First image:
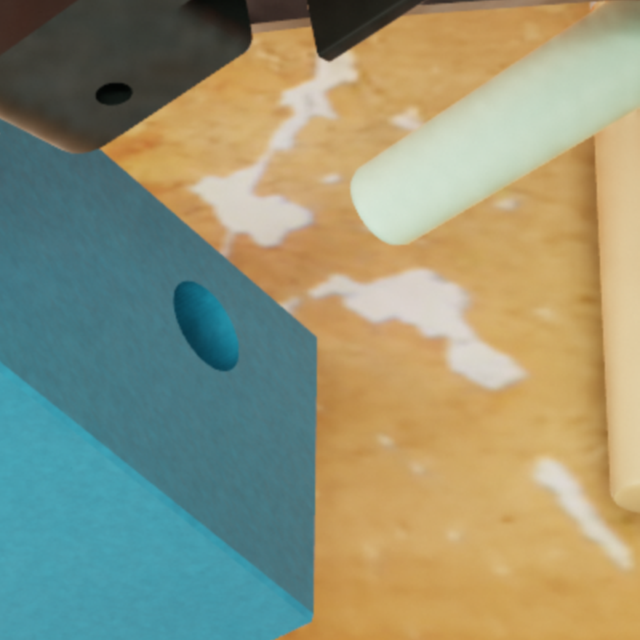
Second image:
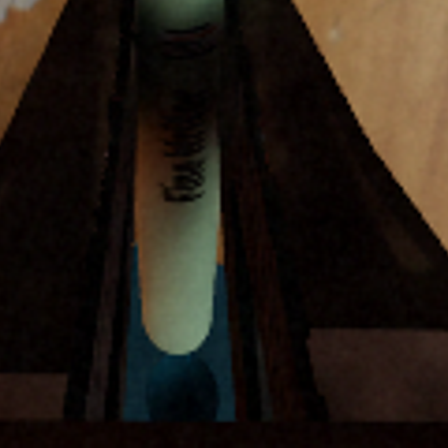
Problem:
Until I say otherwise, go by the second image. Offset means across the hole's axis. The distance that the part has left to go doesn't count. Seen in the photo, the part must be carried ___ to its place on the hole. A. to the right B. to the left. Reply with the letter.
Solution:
A
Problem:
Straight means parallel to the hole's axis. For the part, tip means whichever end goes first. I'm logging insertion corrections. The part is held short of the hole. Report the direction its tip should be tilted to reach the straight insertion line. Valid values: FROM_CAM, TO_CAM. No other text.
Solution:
TO_CAM
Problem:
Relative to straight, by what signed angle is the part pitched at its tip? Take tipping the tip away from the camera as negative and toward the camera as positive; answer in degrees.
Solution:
-4°
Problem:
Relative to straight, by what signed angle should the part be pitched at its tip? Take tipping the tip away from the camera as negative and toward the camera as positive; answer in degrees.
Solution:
+4°
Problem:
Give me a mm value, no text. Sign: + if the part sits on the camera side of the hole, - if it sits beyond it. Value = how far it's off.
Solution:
2.0
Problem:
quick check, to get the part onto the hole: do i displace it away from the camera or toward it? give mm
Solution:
away from the camera, 2.0 mm
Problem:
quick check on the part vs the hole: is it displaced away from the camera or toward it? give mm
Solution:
toward the camera, 2.0 mm
